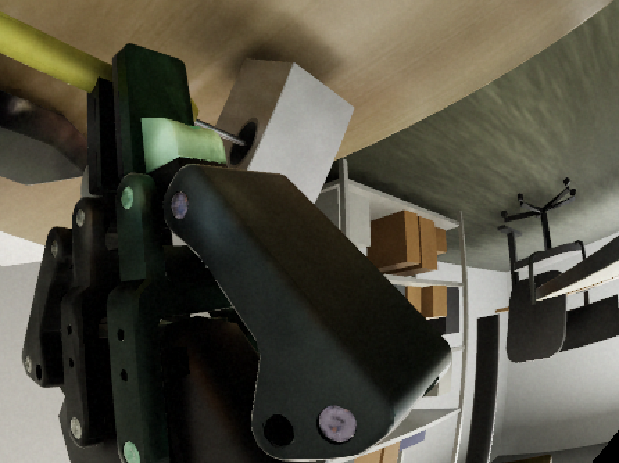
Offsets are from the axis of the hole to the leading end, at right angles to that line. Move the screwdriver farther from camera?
Yes
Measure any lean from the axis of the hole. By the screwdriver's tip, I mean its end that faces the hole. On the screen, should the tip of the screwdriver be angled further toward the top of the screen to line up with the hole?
No
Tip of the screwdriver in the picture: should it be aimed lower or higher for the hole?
lower
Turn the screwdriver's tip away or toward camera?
toward
